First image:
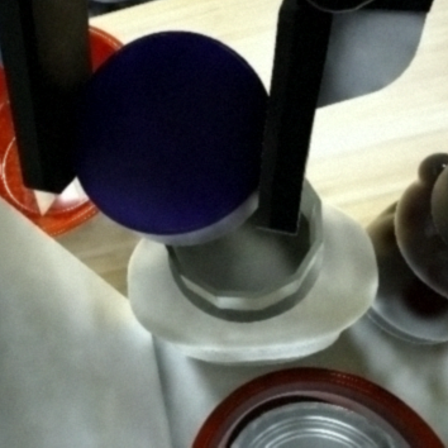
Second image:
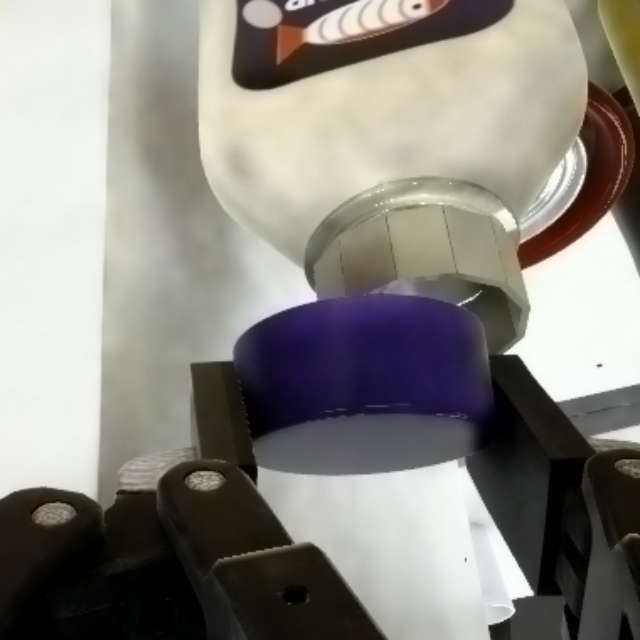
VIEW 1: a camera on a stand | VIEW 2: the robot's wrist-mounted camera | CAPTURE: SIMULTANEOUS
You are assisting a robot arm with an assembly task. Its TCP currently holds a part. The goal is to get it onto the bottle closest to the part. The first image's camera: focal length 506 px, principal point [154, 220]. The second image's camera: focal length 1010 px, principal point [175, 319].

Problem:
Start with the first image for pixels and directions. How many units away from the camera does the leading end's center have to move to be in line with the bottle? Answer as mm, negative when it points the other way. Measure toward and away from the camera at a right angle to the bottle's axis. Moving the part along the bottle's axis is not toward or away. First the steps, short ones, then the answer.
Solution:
The first image: leading end at [182, 153], bottle at [239, 219]
The second image: leading end at [354, 341], bottle at [423, 334]
Let g be the gap along the axis, d the offset away from the first image's camera, and s the offset to the right in the first image
s ≈ -9.2 mm
In the first image it looks 16.2 mm out along the axis: 0.34 g + 0.93 d + 0.11 s = 16.2
In the second image it looks -0.7 mm out along the axis: 0.86 g - 0.51 d - 0.07 s = -0.7
Solving: g = 7.7 mm, d = 15.7 mm
Answer: -15.7

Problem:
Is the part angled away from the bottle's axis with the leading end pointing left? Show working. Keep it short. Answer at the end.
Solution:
Leading end at [182, 153]
10 mm back along its center line: [173, 140]
If it were straight, that would be at [175, 131]
The difference has a component of 3.9 px left
At about 4.87 px/mm, that's 3.9 / 4.87 = 0.8 mm
Its rear end leans asin(0.8 / 10) = 5° that way, so its leading end points right
Answer: No

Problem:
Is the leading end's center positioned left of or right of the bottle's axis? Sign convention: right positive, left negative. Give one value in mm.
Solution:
-9.2

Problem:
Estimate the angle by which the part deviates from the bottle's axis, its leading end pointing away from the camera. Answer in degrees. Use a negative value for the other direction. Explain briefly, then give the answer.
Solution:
Leading end at [182, 153]
10 mm back along its center line: [173, 140]
If it were straight, that would be at [175, 131]
The difference has a component of 8.2 px closer to the camera
At about 4.24 px/mm, that's 8.2 / 4.24 = 1.9 mm
Its rear end leans asin(1.9 / 10) = 11° that way, so its leading end points farther from the camera
Answer: 11
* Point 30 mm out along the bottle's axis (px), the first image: [232, 160]
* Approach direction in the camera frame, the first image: [0.19, 0.34, 0.92]
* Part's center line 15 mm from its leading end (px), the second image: [363, 431]
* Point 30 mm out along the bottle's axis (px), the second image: [453, 493]
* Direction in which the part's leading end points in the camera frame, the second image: [-0.03, -0.93, 0.36]
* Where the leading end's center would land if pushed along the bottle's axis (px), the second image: [348, 302]
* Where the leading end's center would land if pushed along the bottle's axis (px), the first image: [187, 168]
